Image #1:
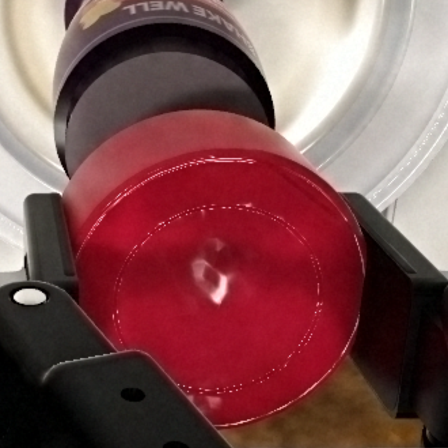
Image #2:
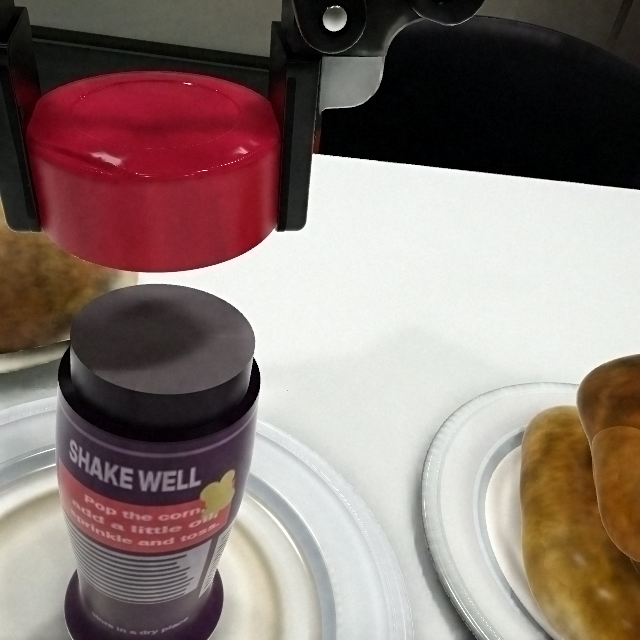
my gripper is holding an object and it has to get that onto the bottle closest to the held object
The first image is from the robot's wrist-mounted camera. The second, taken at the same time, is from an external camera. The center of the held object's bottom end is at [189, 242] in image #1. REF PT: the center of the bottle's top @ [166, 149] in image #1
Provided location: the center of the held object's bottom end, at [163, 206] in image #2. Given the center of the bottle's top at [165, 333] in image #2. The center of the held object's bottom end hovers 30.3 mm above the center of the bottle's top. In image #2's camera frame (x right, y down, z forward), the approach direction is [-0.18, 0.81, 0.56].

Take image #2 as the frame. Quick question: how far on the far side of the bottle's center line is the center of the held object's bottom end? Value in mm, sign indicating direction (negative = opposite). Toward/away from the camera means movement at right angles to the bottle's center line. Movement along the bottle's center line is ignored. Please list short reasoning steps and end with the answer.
Image #2: leading end at [163, 206], bottle at [165, 333]
Image #1: leading end at [189, 242], bottle at [166, 149]
Let g be the gap along the axis, d the offset away from image #2's camera, and s the offset to the right in image #2
s ≈ -2.3 mm
In image #2 it looks 26.9 mm out along the axis: 0.8 g + 0.6 d + 0.01 s = 26.9
In image #1 it looks 16.7 mm out along the axis: 0.4 g + 0.89 d - 0.23 s = 16.7
Solving: g = 30.2 mm, d = 4.6 mm
Final answer: 4.6
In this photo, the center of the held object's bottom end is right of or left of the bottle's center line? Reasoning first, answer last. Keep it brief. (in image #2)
Leading end at [163, 206], bottle at [165, 333]
Gap along the axis ≈ 30.3 mm
Pushed straight on, it lands at [156, 321]
Its miss has a component of 9.9 px left
Scale that way ≈ 4.36 px/mm
Offset = 9.9 / 4.36 = 2.3 mm
Final answer: Left
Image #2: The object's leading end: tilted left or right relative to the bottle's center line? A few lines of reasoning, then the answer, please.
Leading end at [163, 206]
20 mm back along its center line: [157, 116]
If it were straight, that would be at [169, 115]
The difference has a component of 11.7 px left
At about 5.26 px/mm, that's 11.7 / 5.26 = 2.2 mm
Its tail end leans asin(2.2 / 20) = 6° that way, so its leading end points right
Final answer: Right
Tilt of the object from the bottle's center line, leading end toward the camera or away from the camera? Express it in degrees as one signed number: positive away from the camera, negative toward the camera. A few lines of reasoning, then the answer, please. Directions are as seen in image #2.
If it were straight, the object would be seen about 63° from end-on
It's seen about 60° from end-on
Its tail end leans 63 - 60 = 3° toward the camera, so its leading end points away from the camera
Final answer: 3
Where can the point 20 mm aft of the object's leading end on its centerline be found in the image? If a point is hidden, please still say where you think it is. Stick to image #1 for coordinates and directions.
[216, 298]
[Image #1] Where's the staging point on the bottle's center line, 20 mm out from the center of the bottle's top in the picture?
[174, 192]
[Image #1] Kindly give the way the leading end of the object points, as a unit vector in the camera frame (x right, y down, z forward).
[-0.03, -0.30, 0.95]
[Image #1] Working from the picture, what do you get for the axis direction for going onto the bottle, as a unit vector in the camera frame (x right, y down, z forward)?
[0.08, -0.34, 0.94]
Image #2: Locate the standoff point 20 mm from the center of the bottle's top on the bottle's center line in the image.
[170, 259]
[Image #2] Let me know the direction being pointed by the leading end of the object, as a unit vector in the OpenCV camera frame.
[-0.08, 0.77, 0.63]
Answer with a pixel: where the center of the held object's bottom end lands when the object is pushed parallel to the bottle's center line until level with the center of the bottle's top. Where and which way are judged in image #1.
[175, 170]
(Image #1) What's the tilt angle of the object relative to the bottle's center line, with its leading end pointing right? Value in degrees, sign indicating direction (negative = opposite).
-7
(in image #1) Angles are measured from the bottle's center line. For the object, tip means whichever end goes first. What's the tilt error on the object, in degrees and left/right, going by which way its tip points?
7° left
